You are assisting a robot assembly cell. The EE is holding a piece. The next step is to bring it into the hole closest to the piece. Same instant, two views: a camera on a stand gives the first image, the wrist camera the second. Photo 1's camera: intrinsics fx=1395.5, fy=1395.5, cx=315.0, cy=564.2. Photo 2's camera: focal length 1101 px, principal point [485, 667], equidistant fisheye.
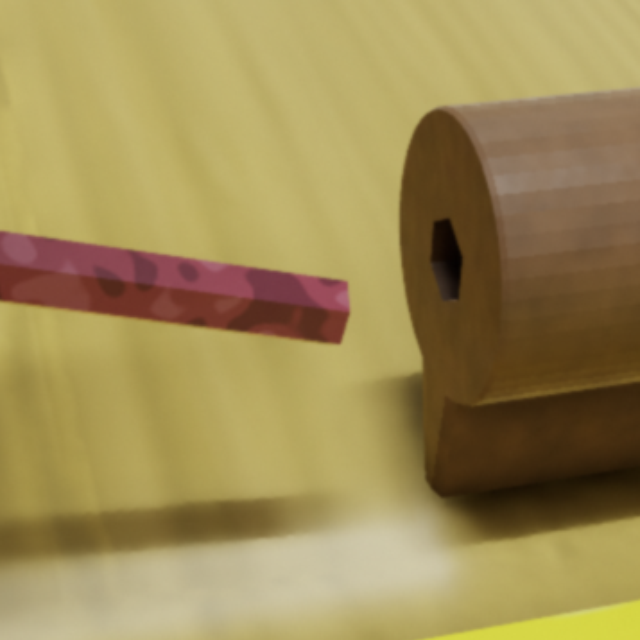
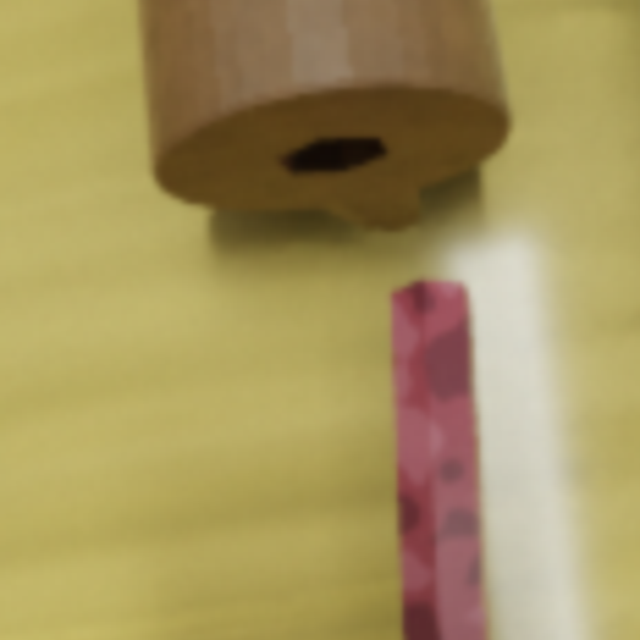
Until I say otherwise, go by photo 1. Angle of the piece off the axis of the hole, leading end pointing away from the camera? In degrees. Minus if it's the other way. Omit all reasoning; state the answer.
4

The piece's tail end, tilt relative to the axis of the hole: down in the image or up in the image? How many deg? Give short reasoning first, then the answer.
Leading end at [338, 313]
30 mm back along its center line: [36, 272]
If it were straight, that would be at [37, 351]
The difference has a component of 78.8 px up in the image
At about 10.8 px/mm, that's 78.8 / 10.8 = 7.3 mm
Its tail end leans asin(7.3 / 30) = 14° that way, so its leading end points down in the image
So: Up, 14°

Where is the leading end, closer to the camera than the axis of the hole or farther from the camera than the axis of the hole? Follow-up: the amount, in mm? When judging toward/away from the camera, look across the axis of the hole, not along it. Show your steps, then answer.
Photo 1: leading end at [338, 313], hole at [445, 260]
Photo 2: leading end at [431, 296], hole at [333, 156]
Let g be the gap along the axis, d the offset away from photo 1's camera, and s the offset downward in photo 1
s ≈ 4.0 mm
In photo 1 it looks 11.2 mm out along the axis: 0.94 g + 0.34 d = 11.2
In photo 2 it looks 6.5 mm across the axis (right is positive): -0.76 d + 0.65 s = 6.5
Solving: g = 13.8 mm, d = -5.1 mm
So: Closer, 5.1 mm
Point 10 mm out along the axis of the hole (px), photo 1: [355, 271]
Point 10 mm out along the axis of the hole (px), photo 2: [348, 265]
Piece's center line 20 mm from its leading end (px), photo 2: [442, 527]
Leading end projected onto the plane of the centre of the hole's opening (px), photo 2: [409, 144]
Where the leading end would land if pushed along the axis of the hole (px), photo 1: [466, 297]

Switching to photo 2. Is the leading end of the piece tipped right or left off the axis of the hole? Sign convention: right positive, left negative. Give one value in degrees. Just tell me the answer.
6

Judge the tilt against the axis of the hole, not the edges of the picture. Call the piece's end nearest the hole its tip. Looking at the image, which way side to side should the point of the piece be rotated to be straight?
Left
